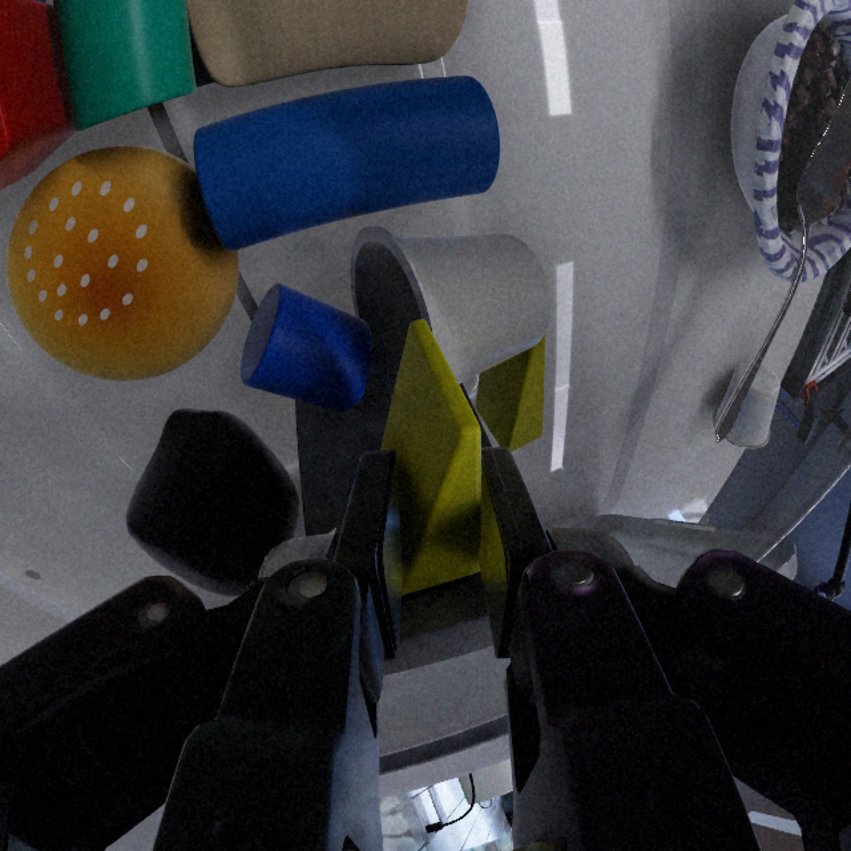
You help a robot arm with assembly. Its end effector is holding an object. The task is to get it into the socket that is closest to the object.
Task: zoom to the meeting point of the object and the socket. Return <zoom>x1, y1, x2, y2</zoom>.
<zoom>260, 280, 600, 620</zoom>
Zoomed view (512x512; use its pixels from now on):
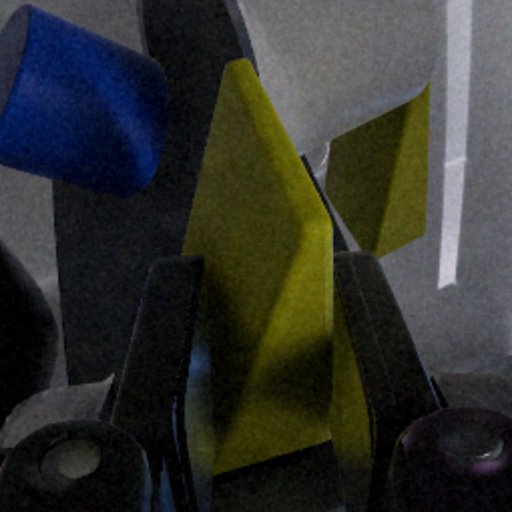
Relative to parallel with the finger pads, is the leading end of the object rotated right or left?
right
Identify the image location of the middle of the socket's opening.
(230, 385)
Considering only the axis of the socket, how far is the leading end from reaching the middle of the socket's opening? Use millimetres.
1.5 mm
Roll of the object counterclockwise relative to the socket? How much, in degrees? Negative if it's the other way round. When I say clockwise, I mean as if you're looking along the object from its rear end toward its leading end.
1
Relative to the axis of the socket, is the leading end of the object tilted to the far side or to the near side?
near side
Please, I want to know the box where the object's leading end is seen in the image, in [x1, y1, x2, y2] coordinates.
[166, 287, 334, 479]
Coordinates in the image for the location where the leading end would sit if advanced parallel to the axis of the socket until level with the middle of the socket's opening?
(245, 381)
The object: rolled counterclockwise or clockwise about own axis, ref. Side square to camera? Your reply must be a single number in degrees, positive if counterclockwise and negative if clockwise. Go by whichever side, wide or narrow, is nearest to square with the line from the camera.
2
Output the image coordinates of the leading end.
(243, 376)
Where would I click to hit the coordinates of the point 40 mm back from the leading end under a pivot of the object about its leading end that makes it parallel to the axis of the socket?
(195, 207)
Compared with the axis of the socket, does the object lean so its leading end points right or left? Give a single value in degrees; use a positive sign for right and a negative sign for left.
-1
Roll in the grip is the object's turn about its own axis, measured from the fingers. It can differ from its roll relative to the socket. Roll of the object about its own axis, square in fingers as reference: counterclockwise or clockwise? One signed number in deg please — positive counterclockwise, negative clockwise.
13
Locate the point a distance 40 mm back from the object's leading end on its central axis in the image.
(196, 198)
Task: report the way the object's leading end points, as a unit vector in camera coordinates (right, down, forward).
[0.13, 0.68, 0.73]
